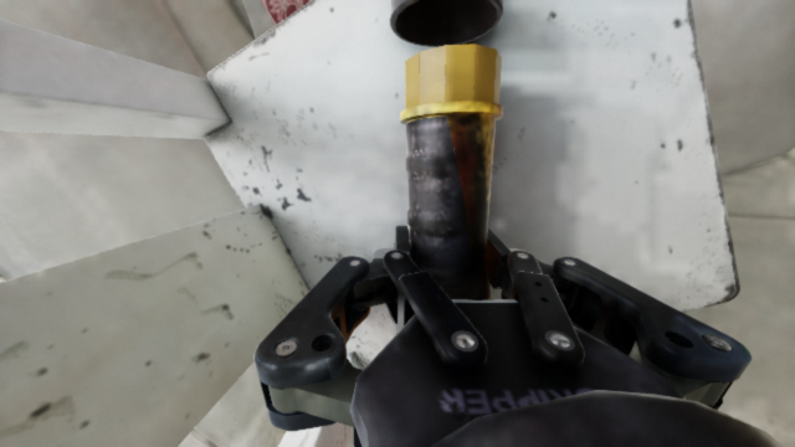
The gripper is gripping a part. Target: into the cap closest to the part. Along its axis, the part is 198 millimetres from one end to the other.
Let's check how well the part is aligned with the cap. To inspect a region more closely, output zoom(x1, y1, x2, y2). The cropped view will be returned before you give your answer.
zoom(300, 0, 710, 410)
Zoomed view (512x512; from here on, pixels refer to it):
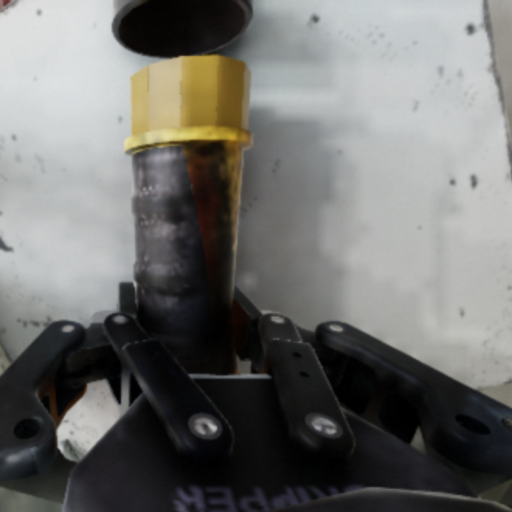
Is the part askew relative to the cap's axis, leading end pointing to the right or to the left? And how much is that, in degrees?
Left, 1 degree
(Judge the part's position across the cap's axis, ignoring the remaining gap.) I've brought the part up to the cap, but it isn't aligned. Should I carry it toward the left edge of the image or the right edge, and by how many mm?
The left edge, 3.6 mm
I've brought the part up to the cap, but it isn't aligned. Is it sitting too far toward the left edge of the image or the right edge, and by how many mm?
The right edge, 3.6 mm
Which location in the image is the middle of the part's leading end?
(187, 80)
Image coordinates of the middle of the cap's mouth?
(179, 30)
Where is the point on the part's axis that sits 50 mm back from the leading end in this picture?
(185, 211)
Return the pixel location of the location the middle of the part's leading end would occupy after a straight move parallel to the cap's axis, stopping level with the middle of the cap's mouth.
(189, 28)
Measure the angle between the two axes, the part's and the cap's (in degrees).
1 degree
